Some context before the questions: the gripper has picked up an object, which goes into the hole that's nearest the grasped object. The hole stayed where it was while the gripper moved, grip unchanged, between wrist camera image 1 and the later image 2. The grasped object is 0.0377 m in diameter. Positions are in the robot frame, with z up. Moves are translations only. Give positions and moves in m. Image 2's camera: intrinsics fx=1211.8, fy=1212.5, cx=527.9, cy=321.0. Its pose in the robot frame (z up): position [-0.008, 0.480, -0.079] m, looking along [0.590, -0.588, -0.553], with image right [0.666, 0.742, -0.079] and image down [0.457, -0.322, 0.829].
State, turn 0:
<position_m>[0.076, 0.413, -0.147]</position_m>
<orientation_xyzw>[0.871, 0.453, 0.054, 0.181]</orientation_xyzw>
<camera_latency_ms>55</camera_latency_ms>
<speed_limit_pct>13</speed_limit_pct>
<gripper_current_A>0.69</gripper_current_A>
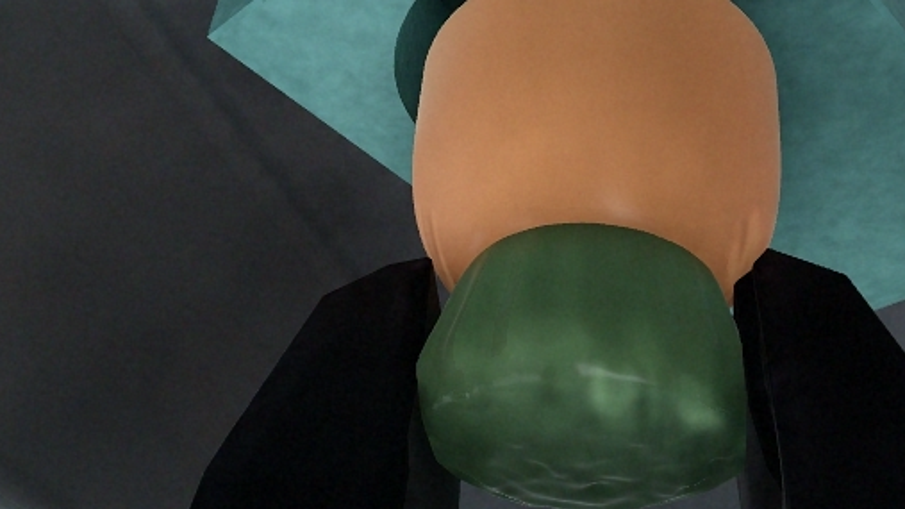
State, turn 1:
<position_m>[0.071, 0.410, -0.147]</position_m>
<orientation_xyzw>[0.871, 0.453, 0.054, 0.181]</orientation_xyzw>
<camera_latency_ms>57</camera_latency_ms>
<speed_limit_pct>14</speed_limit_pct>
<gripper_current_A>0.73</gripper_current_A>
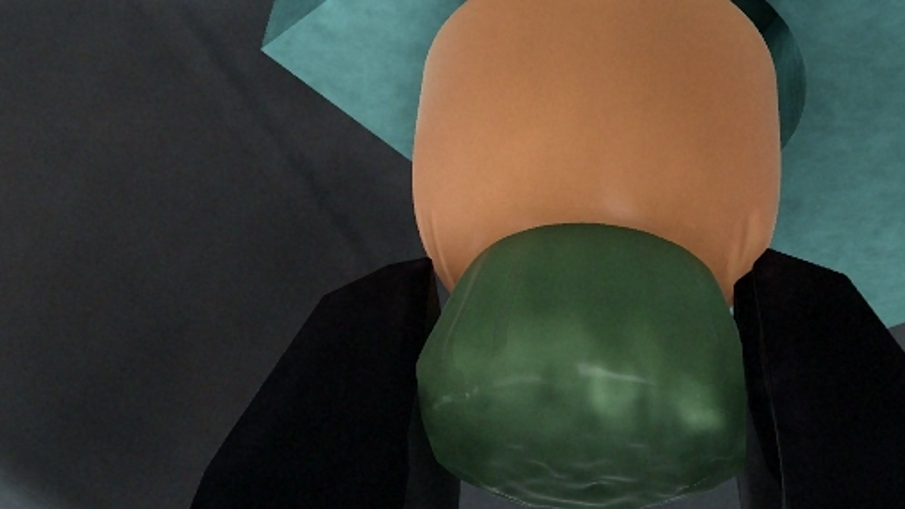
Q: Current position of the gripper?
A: [0.071, 0.410, -0.147]

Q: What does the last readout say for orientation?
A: [0.871, 0.453, 0.054, 0.181]
